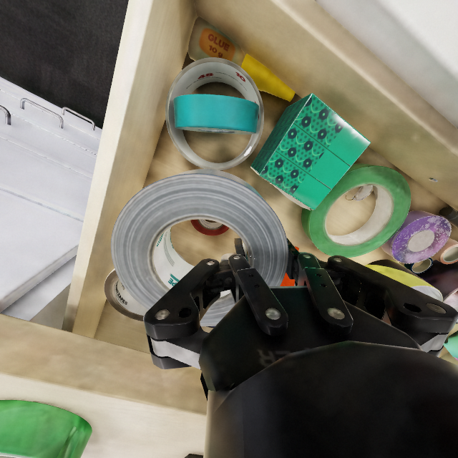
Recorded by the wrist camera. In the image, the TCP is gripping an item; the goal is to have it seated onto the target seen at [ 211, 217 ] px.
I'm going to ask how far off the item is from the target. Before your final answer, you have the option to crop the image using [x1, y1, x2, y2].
[120, 110, 330, 320]
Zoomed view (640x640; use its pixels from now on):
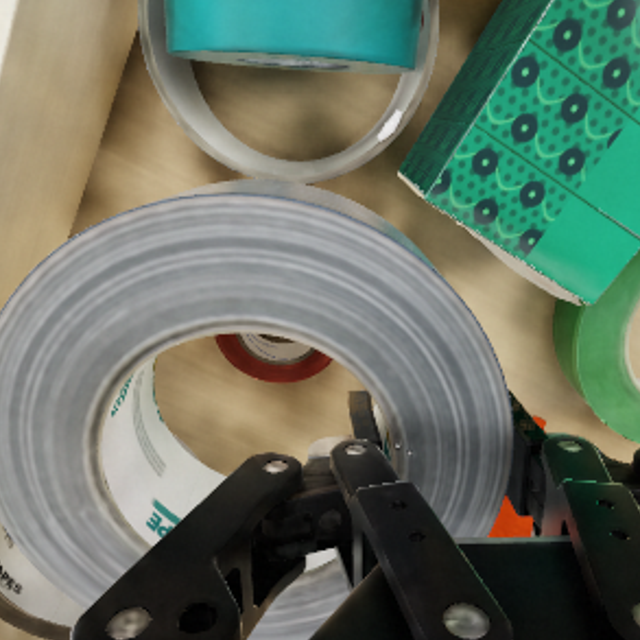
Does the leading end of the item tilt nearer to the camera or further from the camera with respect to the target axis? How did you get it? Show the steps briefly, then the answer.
If it were straight, the item would be seen about 30° from end-on
It's seen about 26° from end-on
Its tail end leans 30 - 26 = 4° nearer to the camera, so its leading end points further from the camera
Final answer: further
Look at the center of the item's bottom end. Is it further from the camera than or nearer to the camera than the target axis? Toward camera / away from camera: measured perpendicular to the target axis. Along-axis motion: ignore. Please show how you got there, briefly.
Leading end at (265, 391), target at (279, 326)
Gap along the axis ≈ 38.2 mm
Pushed straight on, it lands at (274, 345)
Its miss has a component of 19.5 px further from the camera
Scale that way ≈ 2.27 px/mm
Offset = 19.5 / 2.27 = 8.6 mm
Final answer: further
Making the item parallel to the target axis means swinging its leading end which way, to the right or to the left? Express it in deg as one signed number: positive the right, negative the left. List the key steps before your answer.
Leading end at (265, 391)
30 mm back along its center line: (255, 434)
If it were straight, that would be at (256, 441)
The difference has a component of 2.0 px to the left
At about 3.42 px/mm, that's 2.0 / 3.42 = 0.6 mm
Its tail end leans asin(0.6 / 30) = 1° that way, so its leading end points to the right
Final answer: -1
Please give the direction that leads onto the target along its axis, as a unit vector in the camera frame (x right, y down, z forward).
[-0.01, -0.44, 0.90]
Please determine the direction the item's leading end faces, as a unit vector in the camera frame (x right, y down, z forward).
[-0.01, -0.38, 0.93]
